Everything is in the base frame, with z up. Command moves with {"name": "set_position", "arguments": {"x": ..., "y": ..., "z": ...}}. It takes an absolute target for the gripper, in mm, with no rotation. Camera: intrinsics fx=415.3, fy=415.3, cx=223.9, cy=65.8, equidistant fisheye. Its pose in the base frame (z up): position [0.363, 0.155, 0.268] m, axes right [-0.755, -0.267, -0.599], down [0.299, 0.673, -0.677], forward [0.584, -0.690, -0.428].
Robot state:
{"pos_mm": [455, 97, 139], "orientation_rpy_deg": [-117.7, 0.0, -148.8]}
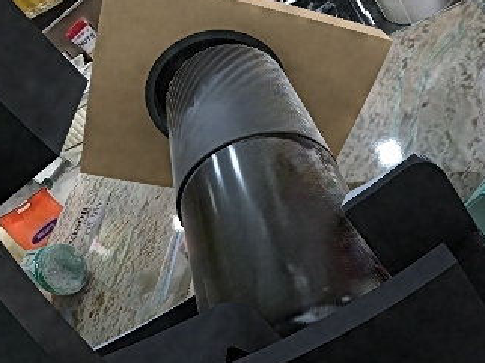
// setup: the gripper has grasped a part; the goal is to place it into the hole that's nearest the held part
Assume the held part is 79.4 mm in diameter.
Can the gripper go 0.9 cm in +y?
{"name": "set_position", "arguments": {"x": 455, "y": 106, "z": 139}}

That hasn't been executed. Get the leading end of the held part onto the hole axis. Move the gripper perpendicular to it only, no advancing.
{"name": "set_position", "arguments": {"x": 460, "y": 100, "z": 141}}
